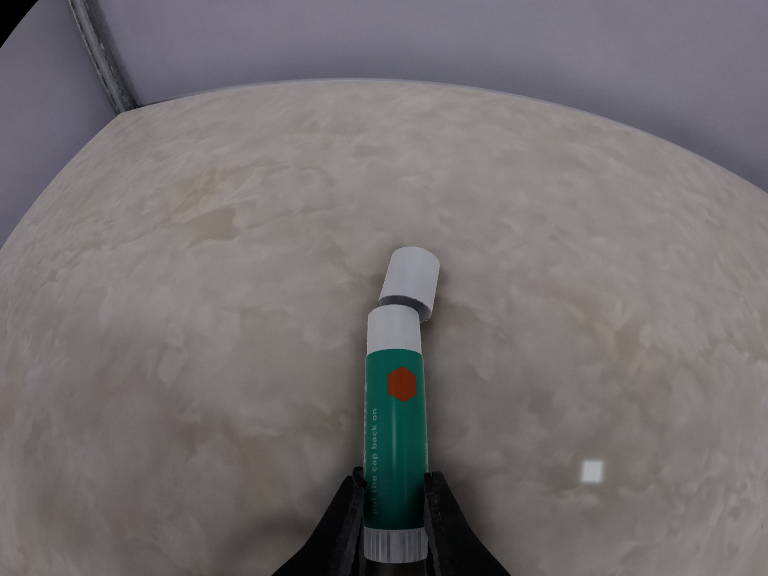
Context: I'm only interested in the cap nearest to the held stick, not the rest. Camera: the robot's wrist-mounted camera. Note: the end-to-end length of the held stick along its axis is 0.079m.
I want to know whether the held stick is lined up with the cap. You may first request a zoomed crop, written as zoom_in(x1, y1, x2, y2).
zoom_in(210, 260, 470, 520)
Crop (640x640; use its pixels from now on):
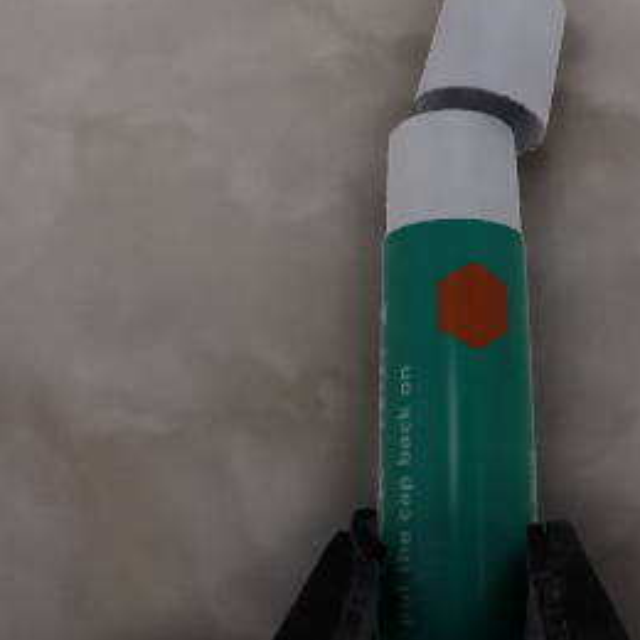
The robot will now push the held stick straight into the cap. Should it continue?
No. Tilt the held stick's tail end 13.6° to the left, pivoting on its leading end. Shift the held stick 3.2 mm to the right and 0.5 mm nearer to the camera. Then push it straight in.
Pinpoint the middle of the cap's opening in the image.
[478, 123]
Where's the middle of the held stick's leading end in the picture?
[451, 139]
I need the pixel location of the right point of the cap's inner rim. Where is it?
[541, 138]
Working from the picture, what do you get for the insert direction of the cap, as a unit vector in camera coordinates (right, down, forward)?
[0.23, -0.82, 0.52]
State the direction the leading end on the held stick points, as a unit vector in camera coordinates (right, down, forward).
[0.00, -0.84, 0.54]
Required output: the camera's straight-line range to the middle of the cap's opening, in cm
11.7 cm
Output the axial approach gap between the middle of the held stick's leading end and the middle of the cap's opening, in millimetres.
3.3
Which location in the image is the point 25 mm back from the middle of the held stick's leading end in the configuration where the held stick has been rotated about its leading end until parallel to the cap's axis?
[409, 305]
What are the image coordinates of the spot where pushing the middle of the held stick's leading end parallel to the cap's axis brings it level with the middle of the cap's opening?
[456, 119]
